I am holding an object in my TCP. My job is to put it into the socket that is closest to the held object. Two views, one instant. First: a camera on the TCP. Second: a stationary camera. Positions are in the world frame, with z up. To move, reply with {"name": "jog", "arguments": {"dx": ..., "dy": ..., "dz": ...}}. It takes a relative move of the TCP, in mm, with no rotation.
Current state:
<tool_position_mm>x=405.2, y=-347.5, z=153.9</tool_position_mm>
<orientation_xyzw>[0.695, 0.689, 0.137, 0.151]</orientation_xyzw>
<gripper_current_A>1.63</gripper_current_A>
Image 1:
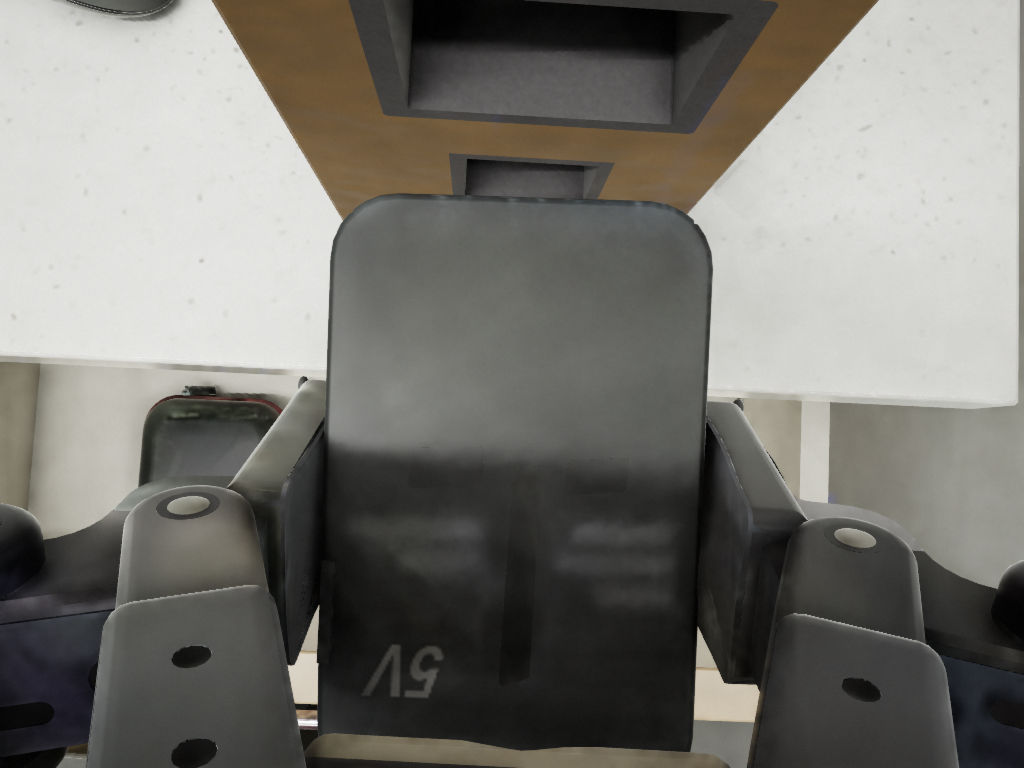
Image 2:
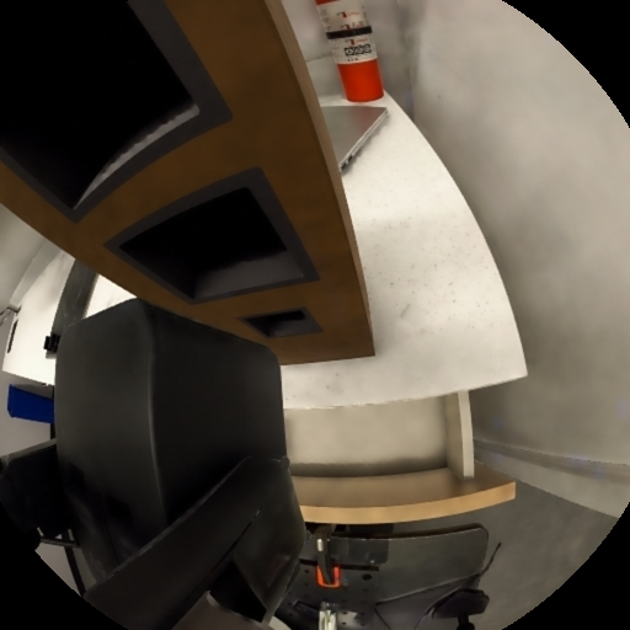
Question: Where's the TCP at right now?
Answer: x=405.2, y=-347.5, z=153.9
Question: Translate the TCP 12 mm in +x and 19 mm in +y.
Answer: {"name": "jog", "arguments": {"dx": 12.0, "dy": 19.0, "dz": 0.0}}
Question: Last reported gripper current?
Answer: 1.63 A
